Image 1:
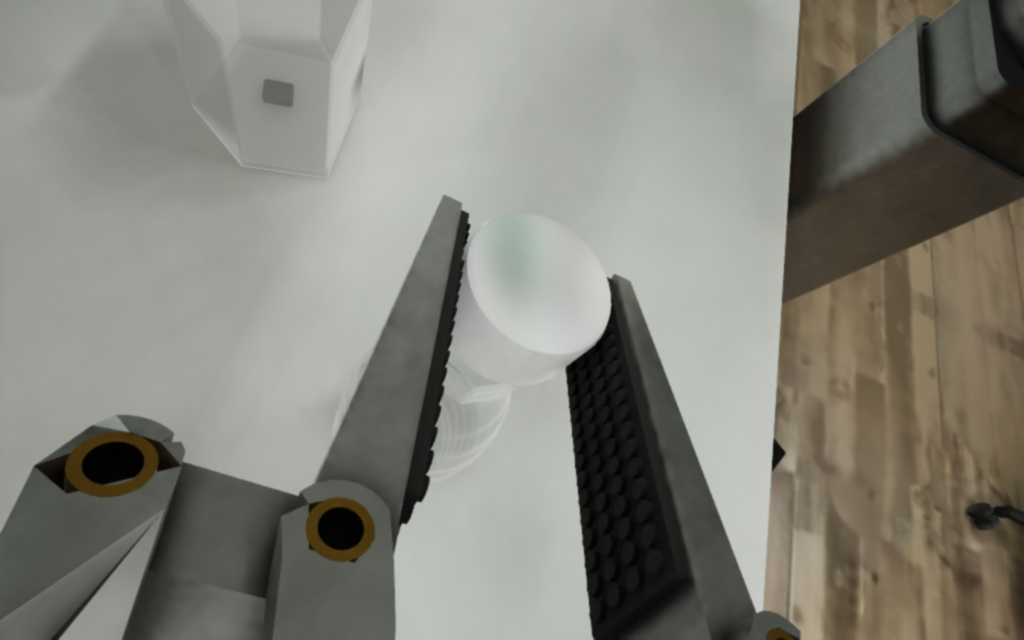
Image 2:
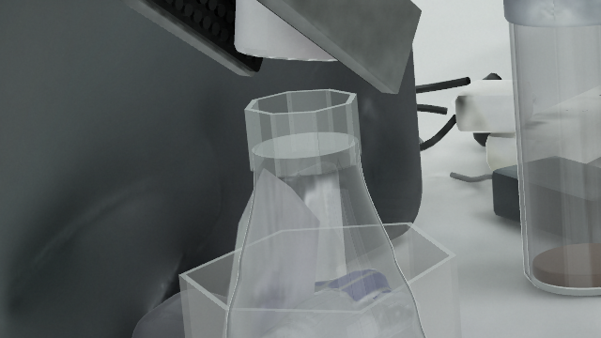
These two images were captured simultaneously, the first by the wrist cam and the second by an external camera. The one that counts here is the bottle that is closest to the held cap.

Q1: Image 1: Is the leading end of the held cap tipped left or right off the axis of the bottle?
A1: left
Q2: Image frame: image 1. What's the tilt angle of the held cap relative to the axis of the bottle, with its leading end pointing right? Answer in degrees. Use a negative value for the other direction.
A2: -5
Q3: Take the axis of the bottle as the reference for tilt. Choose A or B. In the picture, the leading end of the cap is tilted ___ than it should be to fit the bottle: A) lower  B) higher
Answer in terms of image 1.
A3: A
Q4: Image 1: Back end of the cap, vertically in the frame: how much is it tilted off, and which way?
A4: 8°, up
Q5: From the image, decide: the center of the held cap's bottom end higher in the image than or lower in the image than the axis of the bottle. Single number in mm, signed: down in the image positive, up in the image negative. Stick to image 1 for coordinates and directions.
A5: -1.3
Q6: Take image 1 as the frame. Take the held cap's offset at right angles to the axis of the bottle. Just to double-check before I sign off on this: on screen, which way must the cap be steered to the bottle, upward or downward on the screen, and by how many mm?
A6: Downward, 1.3 mm
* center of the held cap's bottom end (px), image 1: (506, 319)
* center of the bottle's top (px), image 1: (487, 337)
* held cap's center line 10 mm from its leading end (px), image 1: (524, 299)
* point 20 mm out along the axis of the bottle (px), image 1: (514, 311)
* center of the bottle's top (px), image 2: (300, 101)
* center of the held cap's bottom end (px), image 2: (302, 55)
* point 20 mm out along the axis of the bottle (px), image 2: (293, 19)
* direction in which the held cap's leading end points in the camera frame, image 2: [-0.05, 0.99, 0.14]
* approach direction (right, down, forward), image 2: [0.08, 0.97, 0.24]
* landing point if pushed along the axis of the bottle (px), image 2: (306, 99)
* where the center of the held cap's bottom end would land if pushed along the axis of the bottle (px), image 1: (491, 333)
